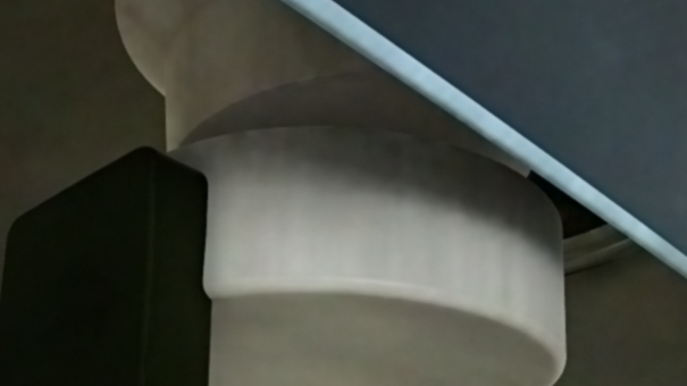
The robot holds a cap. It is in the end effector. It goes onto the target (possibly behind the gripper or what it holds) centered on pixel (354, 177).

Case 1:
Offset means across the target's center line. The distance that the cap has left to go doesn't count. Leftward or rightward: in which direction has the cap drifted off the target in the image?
Leftward
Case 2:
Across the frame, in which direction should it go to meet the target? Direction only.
right
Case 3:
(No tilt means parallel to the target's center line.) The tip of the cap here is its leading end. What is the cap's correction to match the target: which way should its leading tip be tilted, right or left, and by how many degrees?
Left, 7.5 degrees
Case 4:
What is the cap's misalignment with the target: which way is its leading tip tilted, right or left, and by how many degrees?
Right, 7.5 degrees
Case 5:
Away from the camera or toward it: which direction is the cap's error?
Toward the camera.
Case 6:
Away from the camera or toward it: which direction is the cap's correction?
Away from the camera.
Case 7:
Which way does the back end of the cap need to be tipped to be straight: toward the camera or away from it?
The back end needs to be tipped toward the camera.
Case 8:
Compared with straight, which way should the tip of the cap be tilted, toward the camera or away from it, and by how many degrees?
Away from the camera, 2.4°
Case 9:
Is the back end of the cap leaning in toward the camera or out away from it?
away
